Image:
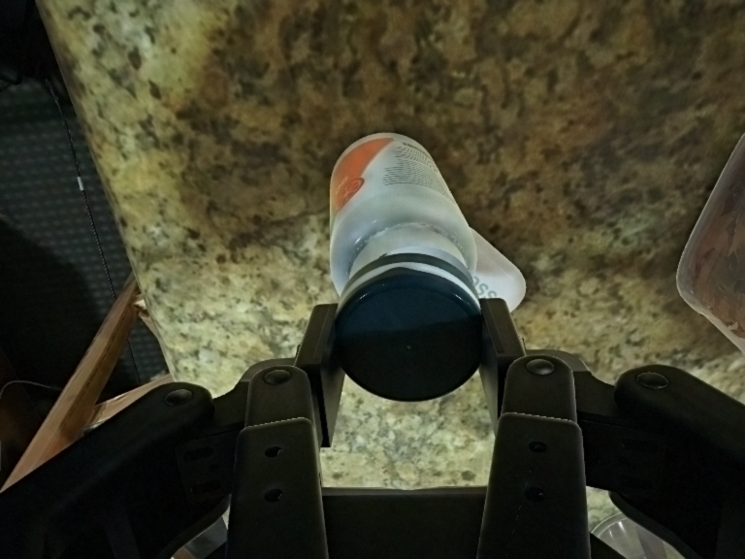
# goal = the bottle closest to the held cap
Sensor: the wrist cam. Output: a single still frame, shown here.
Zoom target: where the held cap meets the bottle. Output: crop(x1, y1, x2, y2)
crop(260, 150, 510, 400)
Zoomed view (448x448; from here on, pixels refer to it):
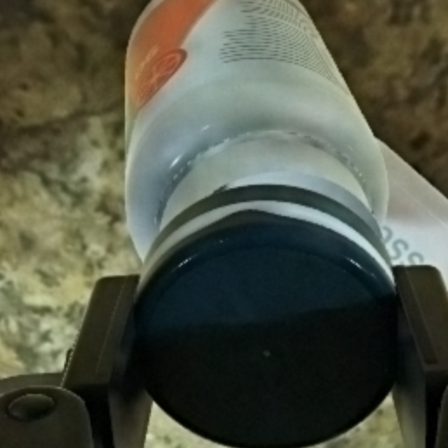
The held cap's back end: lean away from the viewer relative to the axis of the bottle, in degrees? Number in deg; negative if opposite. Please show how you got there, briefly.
If it were straight, the held cap would be seen about 35° from end-on
It's seen about 34° from end-on
Its back end leans 35 - 34 = 1° toward the viewer, so its leading end points away from the viewer
Answer: -1
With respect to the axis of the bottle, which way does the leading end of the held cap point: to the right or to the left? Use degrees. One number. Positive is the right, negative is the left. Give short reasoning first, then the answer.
Leading end at [266, 297]
10 mm back along its center line: [266, 334]
If it were straight, that would be at [274, 335]
The difference has a component of 7.3 px to the left
At about 6.73 px/mm, that's 7.3 / 6.73 = 1.1 mm
Its back end leans asin(1.1 / 10) = 6° that way, so its leading end points to the right
Answer: 6
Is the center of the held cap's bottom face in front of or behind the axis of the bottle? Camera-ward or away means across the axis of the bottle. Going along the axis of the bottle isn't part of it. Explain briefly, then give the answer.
Leading end at [266, 297], bottle at [274, 273]
Gap along the axis ≈ 10.8 mm
Pushed straight on, it lands at [259, 260]
Its miss has a component of 16.0 px toward the viewer
Scale that way ≈ 5.0 px/mm
Offset = 16.0 / 5.0 = 3.2 mm
Answer: In front
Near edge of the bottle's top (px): [253, 174]
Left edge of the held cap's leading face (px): [142, 315]
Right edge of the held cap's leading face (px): [395, 277]
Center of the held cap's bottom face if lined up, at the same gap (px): [283, 310]
